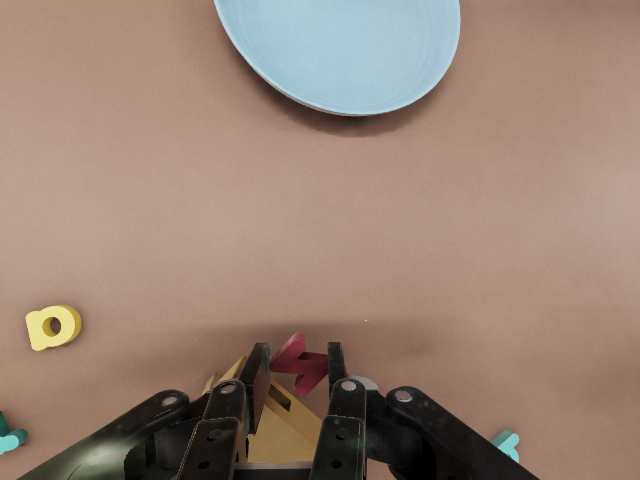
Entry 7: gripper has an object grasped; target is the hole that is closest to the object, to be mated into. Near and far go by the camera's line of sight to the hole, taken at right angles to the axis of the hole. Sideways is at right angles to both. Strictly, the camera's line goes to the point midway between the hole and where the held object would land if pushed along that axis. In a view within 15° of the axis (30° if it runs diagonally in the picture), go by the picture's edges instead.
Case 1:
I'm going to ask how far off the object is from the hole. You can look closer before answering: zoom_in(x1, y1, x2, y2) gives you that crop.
zoom_in(210, 300, 360, 450)
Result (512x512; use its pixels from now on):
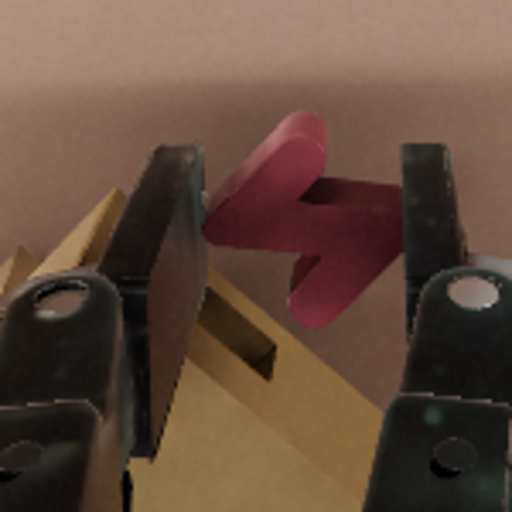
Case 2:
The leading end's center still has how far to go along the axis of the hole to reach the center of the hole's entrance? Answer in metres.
0.0156 m
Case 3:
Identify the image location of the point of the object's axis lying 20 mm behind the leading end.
(348, 176)
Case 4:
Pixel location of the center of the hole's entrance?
(215, 314)
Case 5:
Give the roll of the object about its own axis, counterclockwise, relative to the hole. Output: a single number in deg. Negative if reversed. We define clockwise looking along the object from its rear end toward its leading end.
0.6
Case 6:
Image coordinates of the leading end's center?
(258, 270)
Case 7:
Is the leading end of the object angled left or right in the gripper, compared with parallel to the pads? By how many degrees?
Left, 44.0 degrees
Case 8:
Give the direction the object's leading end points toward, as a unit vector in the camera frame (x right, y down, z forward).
[-0.67, 0.73, 0.12]
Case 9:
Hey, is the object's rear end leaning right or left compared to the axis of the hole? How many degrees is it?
Left, 0.7 degrees
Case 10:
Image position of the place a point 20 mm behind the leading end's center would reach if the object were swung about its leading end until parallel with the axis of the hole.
(349, 178)
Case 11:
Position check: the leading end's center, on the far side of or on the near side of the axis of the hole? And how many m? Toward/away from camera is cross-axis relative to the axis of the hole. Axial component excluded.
Near side, 0.0095 m
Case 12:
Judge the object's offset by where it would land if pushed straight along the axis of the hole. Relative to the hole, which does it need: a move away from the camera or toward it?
away
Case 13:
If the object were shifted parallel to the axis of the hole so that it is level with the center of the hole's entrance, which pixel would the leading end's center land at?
(189, 339)
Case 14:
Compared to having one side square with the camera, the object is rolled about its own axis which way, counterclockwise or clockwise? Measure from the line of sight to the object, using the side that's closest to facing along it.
Counterclockwise
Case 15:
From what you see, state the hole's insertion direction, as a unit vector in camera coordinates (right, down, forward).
[-0.67, 0.73, 0.14]
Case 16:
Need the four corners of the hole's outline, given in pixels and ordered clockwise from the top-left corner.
(162, 247), (277, 344), (270, 384), (148, 282)
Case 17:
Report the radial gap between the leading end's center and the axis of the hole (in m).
0.0095 m
